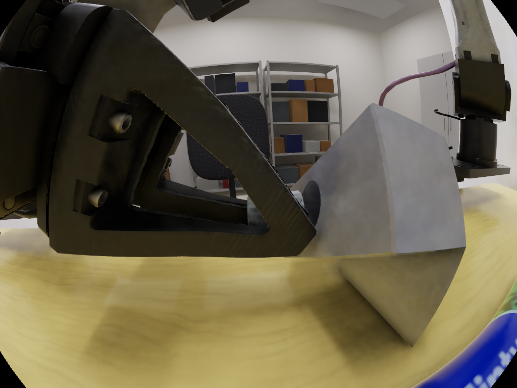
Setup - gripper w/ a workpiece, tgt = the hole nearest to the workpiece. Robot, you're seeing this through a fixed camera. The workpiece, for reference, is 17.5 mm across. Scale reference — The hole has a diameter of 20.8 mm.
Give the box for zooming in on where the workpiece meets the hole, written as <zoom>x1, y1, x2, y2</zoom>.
<zoom>220, 150, 360, 290</zoom>
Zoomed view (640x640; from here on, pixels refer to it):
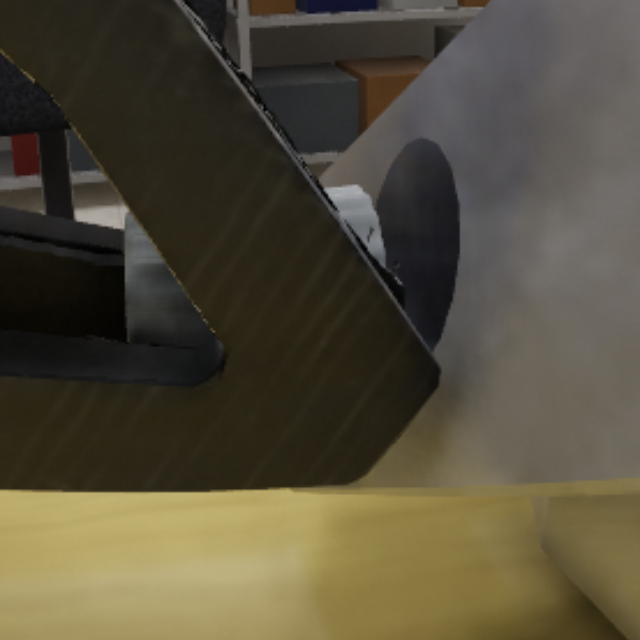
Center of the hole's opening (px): [407, 258]
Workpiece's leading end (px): [365, 293]
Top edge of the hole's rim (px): [417, 137]
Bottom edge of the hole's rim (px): [393, 380]
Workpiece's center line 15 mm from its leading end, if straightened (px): [184, 275]
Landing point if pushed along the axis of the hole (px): [414, 297]
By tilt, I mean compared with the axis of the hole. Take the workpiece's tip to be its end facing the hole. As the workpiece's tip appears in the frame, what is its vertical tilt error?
Tip tilted up
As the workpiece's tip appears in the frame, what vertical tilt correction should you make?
Tip tilted down
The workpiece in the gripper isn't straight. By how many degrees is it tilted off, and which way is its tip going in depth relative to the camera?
7°, tip toward the camera
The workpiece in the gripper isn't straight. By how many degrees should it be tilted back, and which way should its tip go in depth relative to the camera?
7°, tip away from the camera
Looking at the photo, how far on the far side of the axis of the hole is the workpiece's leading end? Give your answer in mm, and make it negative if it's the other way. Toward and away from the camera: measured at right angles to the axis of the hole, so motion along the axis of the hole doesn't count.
-2.4
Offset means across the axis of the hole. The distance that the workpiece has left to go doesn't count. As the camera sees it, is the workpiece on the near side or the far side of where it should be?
the near side
